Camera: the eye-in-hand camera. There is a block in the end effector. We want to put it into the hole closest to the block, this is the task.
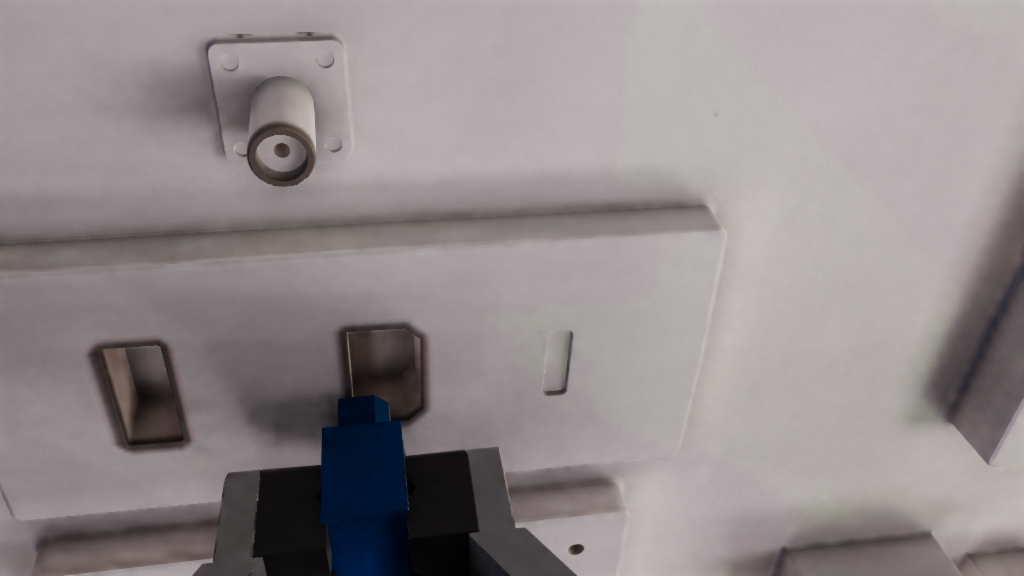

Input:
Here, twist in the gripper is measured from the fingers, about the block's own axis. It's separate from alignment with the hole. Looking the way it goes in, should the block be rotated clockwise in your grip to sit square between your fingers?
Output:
Yes

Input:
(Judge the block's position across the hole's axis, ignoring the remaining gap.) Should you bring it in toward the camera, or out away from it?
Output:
In toward the camera

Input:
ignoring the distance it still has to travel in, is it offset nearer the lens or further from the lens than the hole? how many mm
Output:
further from the lens, 10.2 mm

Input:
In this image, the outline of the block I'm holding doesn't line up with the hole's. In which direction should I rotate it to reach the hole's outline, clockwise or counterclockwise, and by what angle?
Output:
Clockwise, 3°.

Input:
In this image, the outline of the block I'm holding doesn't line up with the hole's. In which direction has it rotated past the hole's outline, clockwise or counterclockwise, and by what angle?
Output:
Counterclockwise, 3°.

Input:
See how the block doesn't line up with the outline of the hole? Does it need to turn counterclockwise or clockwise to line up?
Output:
clockwise

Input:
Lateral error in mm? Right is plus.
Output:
-3.6 mm

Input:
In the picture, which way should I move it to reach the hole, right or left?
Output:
right
